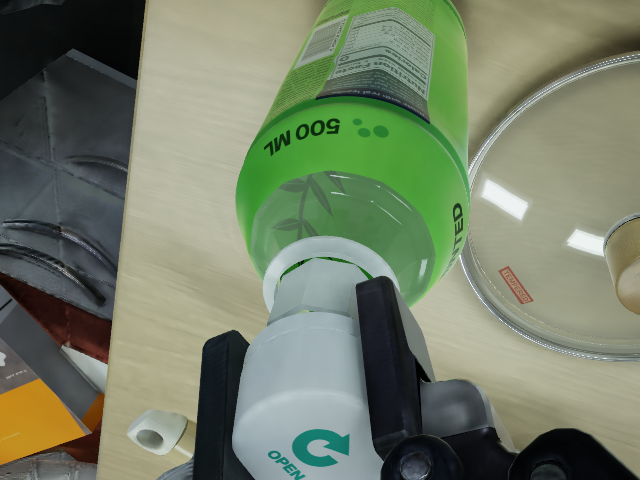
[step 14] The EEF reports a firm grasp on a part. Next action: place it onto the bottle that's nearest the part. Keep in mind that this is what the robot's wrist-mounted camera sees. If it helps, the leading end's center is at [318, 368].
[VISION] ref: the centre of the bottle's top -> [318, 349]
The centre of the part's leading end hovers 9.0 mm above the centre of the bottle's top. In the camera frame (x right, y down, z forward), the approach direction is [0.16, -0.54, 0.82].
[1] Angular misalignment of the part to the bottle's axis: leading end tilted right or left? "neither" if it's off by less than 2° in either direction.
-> Left
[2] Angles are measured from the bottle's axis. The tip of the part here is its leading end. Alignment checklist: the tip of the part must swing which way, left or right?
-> right
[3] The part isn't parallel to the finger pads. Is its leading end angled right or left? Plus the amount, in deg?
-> 0°
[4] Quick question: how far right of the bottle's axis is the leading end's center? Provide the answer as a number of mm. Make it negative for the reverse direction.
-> 1
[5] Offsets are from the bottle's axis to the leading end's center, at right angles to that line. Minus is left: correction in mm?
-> -1 mm
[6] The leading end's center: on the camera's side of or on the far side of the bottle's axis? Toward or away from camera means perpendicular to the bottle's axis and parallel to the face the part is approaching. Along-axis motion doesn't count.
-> Camera's side
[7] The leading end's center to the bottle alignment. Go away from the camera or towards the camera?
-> Away
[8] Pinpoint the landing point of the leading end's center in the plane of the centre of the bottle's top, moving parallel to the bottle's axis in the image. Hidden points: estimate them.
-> [324, 338]
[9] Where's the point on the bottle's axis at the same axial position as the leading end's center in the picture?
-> [311, 379]
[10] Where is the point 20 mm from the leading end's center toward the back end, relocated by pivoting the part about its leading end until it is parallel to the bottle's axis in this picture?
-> [300, 446]
